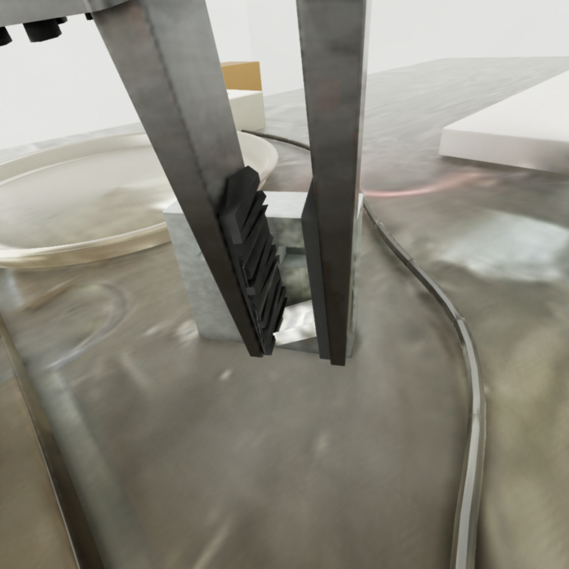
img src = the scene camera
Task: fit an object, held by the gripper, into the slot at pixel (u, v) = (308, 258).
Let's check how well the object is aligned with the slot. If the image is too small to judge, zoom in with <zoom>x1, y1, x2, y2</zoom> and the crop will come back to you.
<zoom>200, 240, 360, 400</zoom>
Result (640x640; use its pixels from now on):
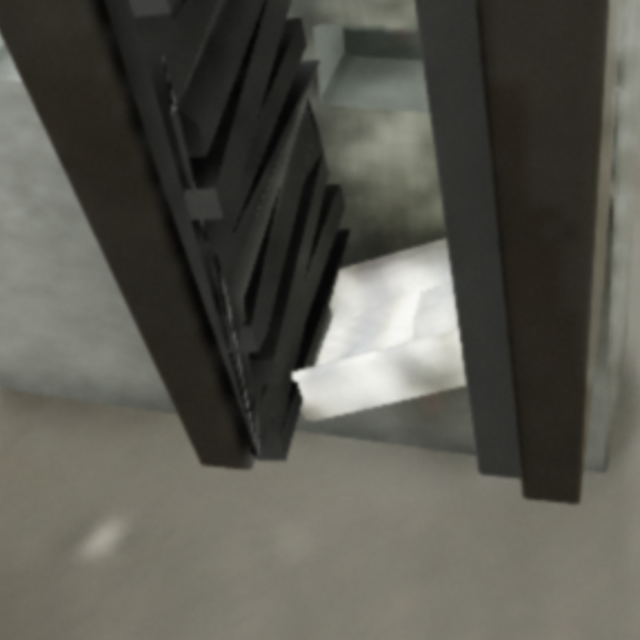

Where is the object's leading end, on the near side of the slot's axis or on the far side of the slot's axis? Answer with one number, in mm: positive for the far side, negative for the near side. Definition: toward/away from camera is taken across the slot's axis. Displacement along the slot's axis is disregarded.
10.8

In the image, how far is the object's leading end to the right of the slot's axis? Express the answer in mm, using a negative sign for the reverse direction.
4.4

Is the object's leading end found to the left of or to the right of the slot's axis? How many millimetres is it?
right, 4.4 mm

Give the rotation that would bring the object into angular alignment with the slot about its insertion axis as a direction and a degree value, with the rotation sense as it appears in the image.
clockwise 25 deg

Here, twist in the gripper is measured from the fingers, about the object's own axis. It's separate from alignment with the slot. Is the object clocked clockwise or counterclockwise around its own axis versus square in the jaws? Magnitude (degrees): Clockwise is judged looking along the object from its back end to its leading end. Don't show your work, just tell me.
counterclockwise, 23 deg

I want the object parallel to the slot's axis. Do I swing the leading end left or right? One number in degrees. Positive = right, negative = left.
2

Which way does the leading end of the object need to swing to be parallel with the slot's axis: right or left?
right

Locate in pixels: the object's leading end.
[422, 265]

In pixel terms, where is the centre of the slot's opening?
[432, 72]

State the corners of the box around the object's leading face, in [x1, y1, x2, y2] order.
[320, 215, 528, 311]

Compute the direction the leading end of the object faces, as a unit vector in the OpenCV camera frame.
[0.23, -0.58, 0.78]

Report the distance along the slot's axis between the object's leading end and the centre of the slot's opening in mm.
9.2 mm

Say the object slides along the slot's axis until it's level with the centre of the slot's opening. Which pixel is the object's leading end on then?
[446, 195]
